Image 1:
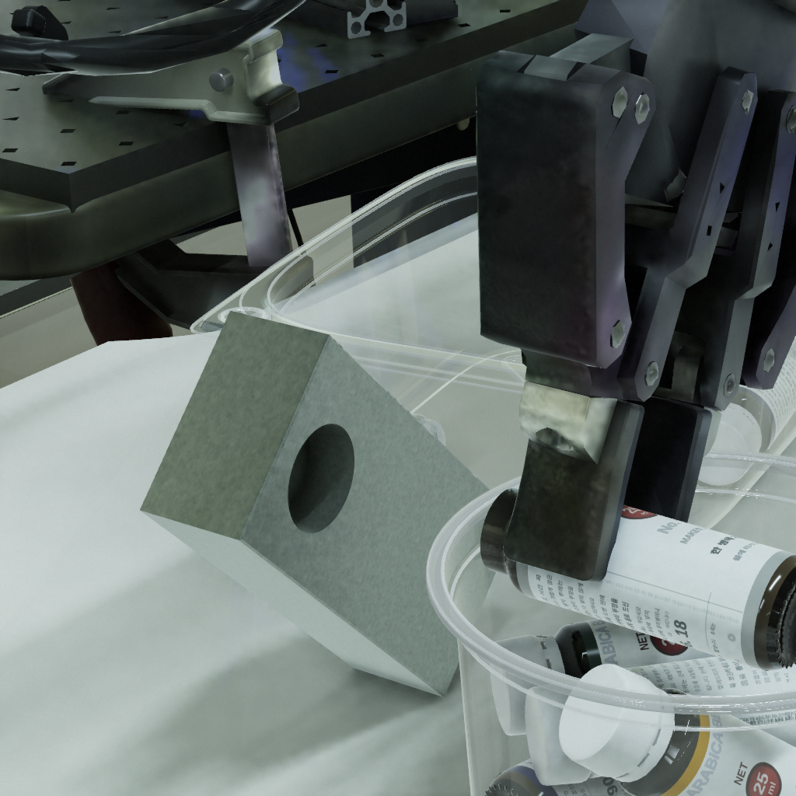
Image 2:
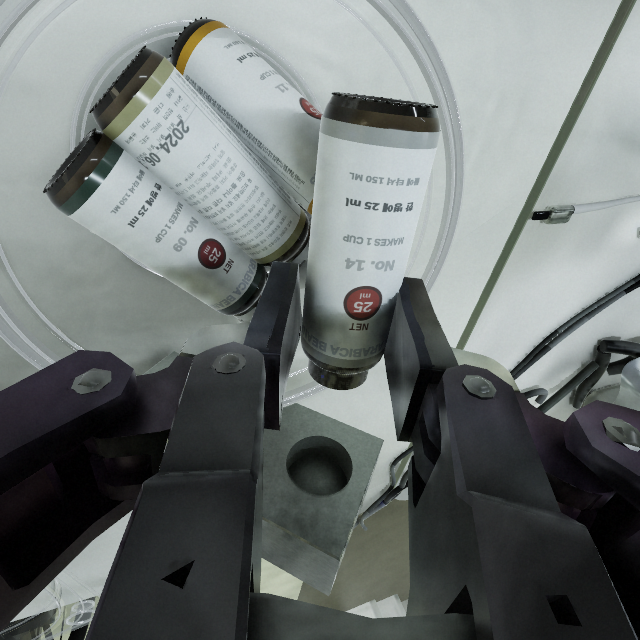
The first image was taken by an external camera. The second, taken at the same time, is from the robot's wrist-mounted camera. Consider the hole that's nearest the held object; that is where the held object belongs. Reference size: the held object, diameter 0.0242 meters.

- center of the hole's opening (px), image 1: (321, 478)
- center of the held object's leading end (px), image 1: (503, 529)
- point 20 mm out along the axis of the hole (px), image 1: (395, 499)
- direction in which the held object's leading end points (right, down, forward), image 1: [-0.82, -0.23, 0.53]
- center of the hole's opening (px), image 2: (319, 463)
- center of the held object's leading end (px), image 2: (337, 368)
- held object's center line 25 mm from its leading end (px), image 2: (350, 297)
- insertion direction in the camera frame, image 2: [-0.10, 0.82, 0.57]
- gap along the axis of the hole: 0.048 m
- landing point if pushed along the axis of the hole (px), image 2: (320, 463)
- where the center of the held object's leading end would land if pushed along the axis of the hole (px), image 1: (320, 478)
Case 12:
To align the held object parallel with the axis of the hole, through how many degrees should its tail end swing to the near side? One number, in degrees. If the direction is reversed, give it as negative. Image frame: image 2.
+0.9
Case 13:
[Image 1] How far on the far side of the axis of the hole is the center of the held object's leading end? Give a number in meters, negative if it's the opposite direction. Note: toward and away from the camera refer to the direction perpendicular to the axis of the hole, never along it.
-0.001
